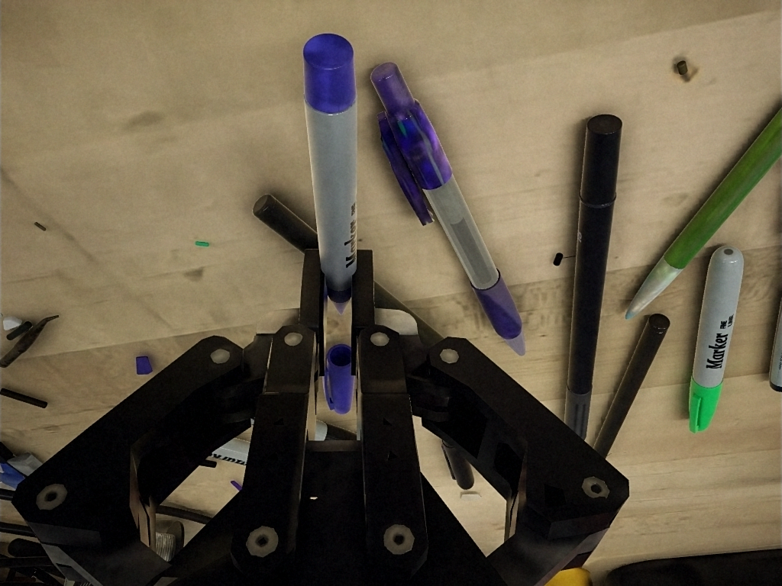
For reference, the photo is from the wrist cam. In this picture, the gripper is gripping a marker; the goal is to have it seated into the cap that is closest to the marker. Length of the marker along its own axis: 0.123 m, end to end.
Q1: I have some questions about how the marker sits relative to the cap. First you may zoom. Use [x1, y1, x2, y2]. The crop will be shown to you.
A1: [250, 250, 380, 380]
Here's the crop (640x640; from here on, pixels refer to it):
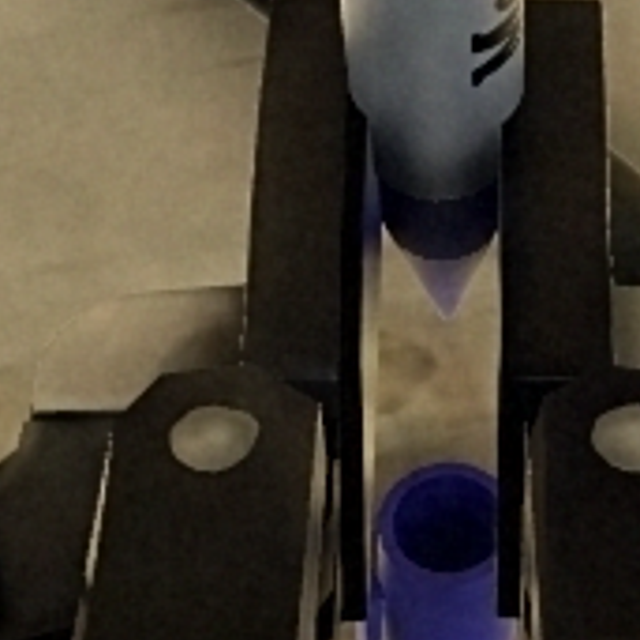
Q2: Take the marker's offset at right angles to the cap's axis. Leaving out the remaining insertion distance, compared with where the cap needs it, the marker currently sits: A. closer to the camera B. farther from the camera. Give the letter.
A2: B
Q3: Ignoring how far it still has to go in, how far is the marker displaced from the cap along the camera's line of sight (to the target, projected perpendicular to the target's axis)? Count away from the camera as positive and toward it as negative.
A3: +1.9 mm
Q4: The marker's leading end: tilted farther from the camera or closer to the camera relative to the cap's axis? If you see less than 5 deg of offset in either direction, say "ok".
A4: farther
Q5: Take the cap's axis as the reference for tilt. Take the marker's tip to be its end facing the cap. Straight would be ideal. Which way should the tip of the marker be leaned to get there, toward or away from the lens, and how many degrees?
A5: Toward the lens, 10.2°
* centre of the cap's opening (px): (448, 523)
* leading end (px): (448, 315)
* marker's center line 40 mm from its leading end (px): (436, 67)
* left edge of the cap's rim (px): (391, 525)
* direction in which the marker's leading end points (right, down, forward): [-0.06, 0.42, 0.90]
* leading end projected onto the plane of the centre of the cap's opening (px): (451, 503)
